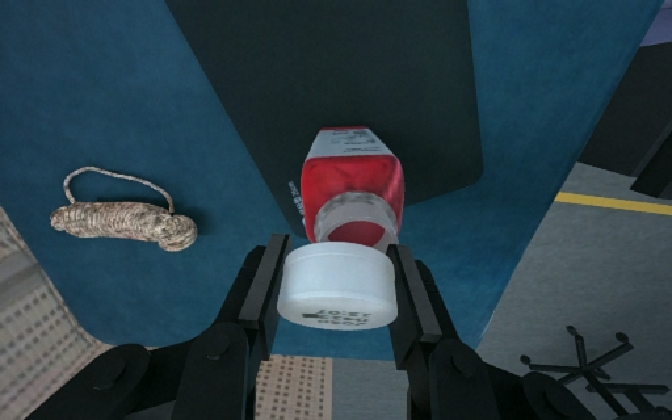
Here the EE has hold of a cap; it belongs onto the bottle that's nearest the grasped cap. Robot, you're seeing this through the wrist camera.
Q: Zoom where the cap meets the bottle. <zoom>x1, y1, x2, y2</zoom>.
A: <zoom>200, 140, 430, 370</zoom>
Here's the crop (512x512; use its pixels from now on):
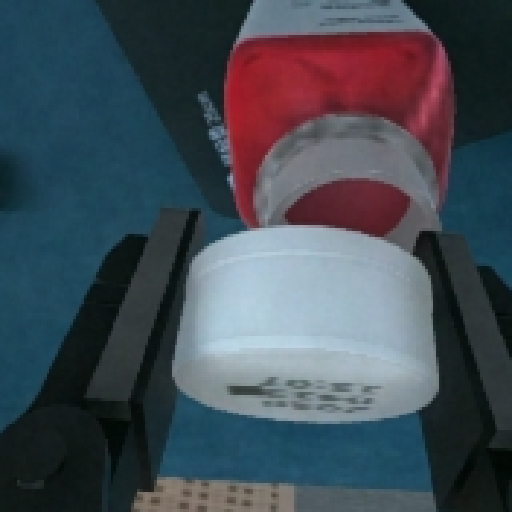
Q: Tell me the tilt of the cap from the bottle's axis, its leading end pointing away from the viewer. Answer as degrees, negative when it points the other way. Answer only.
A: -24
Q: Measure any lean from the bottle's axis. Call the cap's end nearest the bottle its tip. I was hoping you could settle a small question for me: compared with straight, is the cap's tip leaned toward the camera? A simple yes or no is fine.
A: Yes
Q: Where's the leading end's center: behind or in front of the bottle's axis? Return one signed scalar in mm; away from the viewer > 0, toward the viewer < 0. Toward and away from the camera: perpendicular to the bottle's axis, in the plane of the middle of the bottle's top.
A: -1.0
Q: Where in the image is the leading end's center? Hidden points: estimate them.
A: (308, 286)
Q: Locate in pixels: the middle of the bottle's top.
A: (352, 248)
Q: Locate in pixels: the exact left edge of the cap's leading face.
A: (192, 285)
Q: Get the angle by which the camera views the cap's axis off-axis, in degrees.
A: 66
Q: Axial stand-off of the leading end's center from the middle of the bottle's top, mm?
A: 10.9 mm
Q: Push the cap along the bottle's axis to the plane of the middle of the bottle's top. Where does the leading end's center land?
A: (308, 247)
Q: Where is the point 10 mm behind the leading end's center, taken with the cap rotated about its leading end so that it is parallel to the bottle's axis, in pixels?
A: (308, 332)
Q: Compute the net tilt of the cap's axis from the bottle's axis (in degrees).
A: 24
